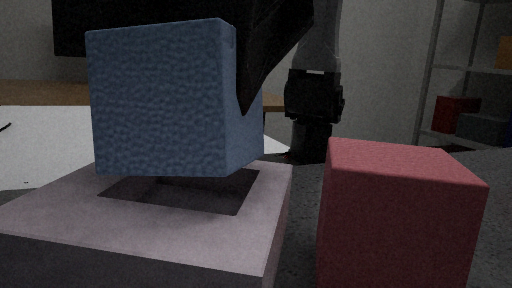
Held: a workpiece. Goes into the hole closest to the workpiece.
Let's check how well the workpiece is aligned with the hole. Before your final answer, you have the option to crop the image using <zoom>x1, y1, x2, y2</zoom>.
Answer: <zoom>40, 0, 310, 270</zoom>
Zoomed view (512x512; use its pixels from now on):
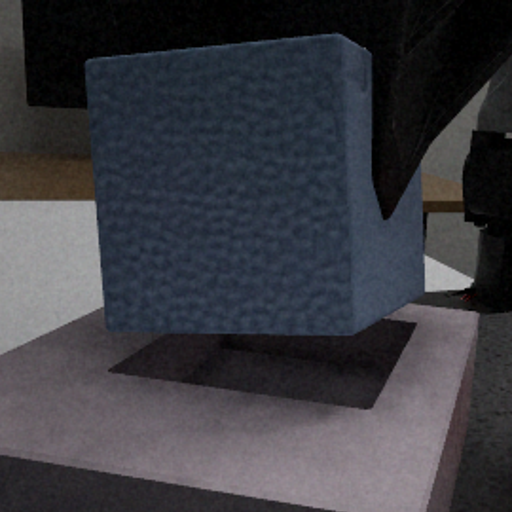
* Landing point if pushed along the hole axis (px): (282, 343)
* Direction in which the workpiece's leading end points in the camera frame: [0.04, 0.99, 0.10]
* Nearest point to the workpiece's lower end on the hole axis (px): (284, 312)
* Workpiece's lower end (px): (284, 312)
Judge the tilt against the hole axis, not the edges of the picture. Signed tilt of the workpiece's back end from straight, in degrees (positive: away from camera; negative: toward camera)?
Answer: +9°
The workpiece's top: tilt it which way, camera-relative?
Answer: Toward the camera.
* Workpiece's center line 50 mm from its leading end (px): (272, 95)
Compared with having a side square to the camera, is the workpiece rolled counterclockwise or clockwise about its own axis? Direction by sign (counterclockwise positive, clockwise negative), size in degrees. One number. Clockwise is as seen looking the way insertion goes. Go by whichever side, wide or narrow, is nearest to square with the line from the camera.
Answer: -25
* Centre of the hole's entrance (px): (283, 343)
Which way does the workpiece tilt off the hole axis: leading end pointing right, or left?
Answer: Right
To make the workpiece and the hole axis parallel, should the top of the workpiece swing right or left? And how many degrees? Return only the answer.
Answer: Right, 5 degrees
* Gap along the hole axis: 7.9 mm
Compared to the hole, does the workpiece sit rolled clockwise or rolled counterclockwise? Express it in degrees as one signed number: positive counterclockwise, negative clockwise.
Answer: -5
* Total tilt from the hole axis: 11 degrees
